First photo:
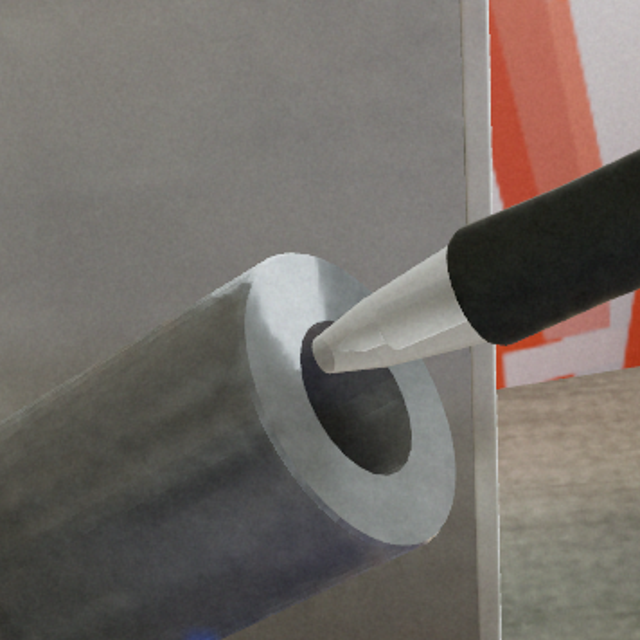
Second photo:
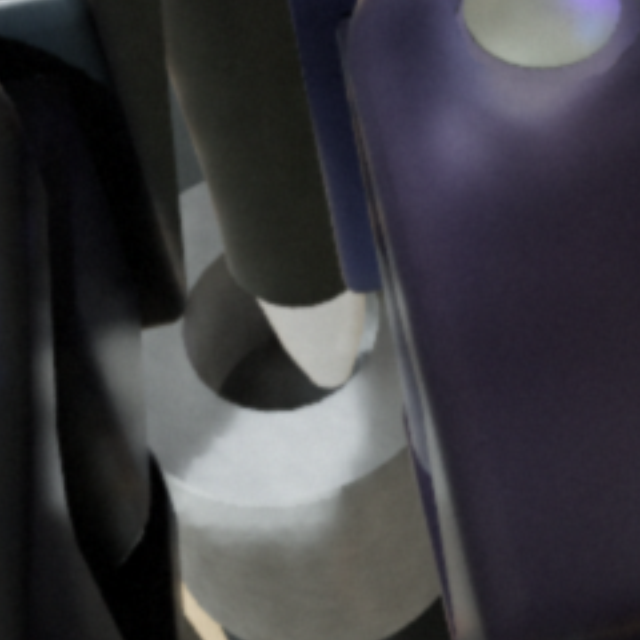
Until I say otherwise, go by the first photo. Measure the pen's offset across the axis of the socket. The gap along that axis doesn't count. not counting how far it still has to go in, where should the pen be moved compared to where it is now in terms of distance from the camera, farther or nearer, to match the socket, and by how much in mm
farther, 5 mm
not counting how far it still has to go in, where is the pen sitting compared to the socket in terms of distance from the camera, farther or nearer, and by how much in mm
nearer, 5 mm
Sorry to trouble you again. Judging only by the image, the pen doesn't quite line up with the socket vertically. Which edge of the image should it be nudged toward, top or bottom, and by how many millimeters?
Bottom, 5 mm
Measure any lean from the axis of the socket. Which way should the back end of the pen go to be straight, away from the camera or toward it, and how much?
Toward the camera, 3 degrees.
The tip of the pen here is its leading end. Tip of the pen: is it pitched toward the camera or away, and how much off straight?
Toward, 3°
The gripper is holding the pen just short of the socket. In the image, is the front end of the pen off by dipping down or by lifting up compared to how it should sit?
up
